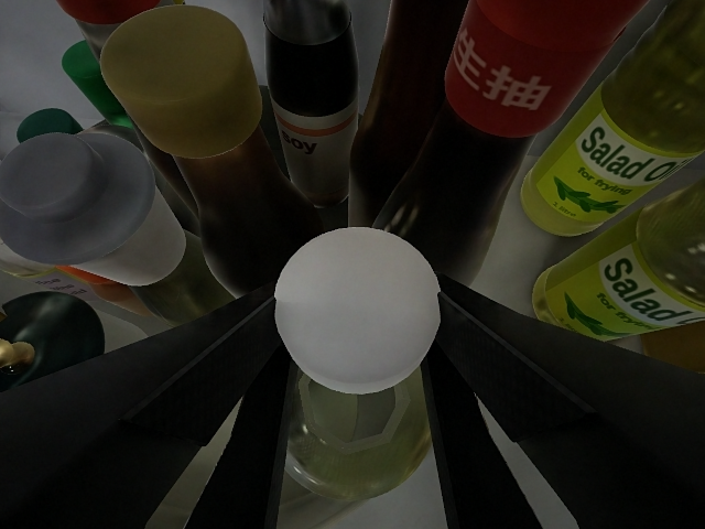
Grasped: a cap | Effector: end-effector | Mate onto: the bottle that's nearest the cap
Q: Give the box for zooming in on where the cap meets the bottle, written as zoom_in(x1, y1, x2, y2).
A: zoom_in(160, 160, 500, 500)
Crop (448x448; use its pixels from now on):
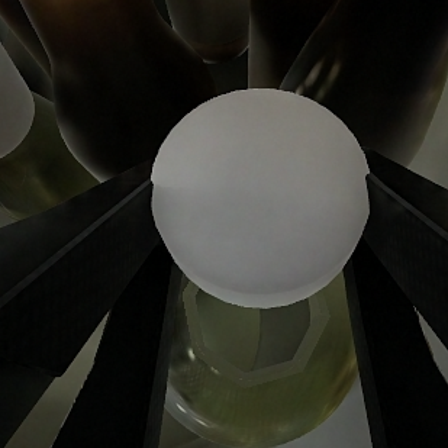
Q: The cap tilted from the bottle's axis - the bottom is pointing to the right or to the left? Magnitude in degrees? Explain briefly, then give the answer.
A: Bottom at (260, 207)
10 mm back along its center line: (260, 179)
If it were straight, that would be at (263, 191)
The difference has a component of 2.5 px to the left
At about 7.11 px/mm, that's 2.5 / 7.11 = 0.4 mm
Its top leans asin(0.4 / 10) = 2° that way, so its bottom points to the right
=> right, 2 deg
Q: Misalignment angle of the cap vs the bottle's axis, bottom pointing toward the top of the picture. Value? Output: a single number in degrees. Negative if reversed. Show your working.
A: Bottom at (260, 207)
10 mm back along its center line: (260, 179)
If it were straight, that would be at (263, 191)
The difference has a component of 11.7 px toward the top of the picture
At about 6.89 px/mm, that's 11.7 / 6.89 = 1.7 mm
Its top leans asin(1.7 / 10) = 10° that way, so its bottom points toward the bottom of the picture
=> -10
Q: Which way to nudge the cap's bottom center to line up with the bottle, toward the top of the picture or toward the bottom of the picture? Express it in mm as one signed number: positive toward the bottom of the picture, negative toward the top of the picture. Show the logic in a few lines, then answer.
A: Bottom at (260, 207), bottle at (255, 304)
Gap along the axis ≈ 13.0 mm
Pushed straight on, it lands at (258, 223)
Its miss has a component of 81.5 px toward the top of the picture
Scale that way ≈ 5.71 px/mm
Offset = 81.5 / 5.71 = 14.3 mm
=> 14.3
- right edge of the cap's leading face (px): (359, 206)
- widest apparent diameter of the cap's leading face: 195 px
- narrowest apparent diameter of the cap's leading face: 184 px
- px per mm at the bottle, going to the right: 5.7
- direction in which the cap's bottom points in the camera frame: [0.02, 0.52, 0.85]
